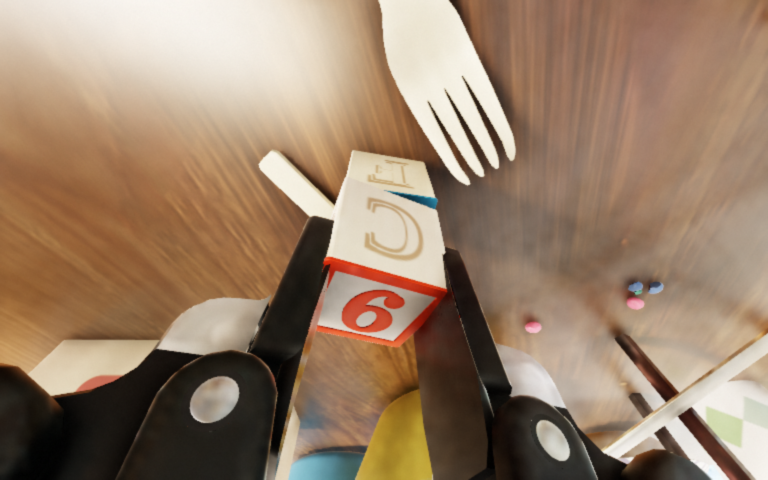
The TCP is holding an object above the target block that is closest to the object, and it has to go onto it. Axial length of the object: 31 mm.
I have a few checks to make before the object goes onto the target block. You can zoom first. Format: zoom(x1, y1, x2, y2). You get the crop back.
zoom(270, 120, 480, 330)
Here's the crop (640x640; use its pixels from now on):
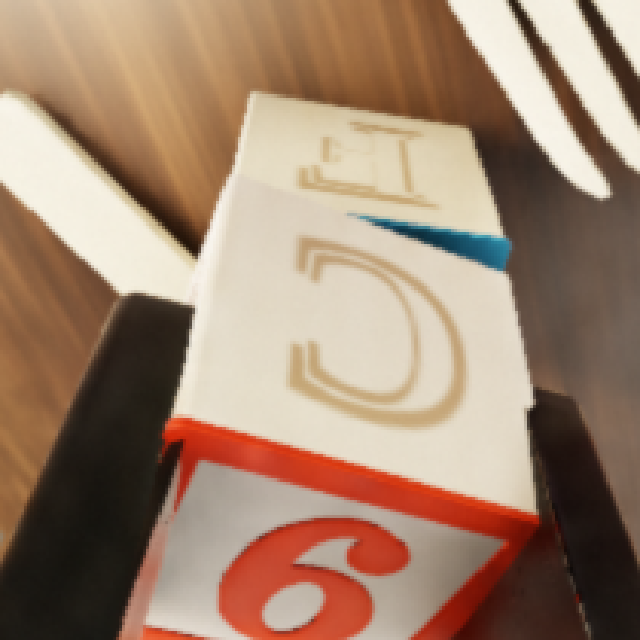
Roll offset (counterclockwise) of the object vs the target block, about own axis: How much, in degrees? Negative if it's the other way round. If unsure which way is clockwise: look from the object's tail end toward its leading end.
-12.9
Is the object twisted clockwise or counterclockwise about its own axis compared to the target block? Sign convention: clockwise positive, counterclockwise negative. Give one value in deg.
12.9
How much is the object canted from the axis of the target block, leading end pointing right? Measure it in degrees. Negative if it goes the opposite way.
2.4
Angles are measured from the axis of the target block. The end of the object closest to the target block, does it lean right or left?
It leans right.
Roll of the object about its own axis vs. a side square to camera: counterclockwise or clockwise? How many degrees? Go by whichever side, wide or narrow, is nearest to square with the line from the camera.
Clockwise, 17.0°
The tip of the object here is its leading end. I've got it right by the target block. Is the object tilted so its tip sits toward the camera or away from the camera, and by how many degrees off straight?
Tip toward the camera, 7.0°
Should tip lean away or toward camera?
away
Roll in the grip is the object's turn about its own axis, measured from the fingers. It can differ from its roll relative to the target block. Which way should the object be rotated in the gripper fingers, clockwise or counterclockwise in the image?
Counterclockwise
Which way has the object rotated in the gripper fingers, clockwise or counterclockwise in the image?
Clockwise
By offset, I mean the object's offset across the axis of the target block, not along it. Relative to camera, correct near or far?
Far
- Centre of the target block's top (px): (346, 336)
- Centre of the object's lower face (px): (320, 331)
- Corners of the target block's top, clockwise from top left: (221, 196), (514, 241), (447, 448), (202, 417)
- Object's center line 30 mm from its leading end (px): (296, 581)
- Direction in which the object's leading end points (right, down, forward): [0.04, -0.69, 0.73]
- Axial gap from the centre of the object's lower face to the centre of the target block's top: 2.3 mm
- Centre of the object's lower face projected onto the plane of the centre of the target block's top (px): (320, 318)
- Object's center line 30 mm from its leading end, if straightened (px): (312, 553)
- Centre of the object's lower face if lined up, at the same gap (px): (346, 348)
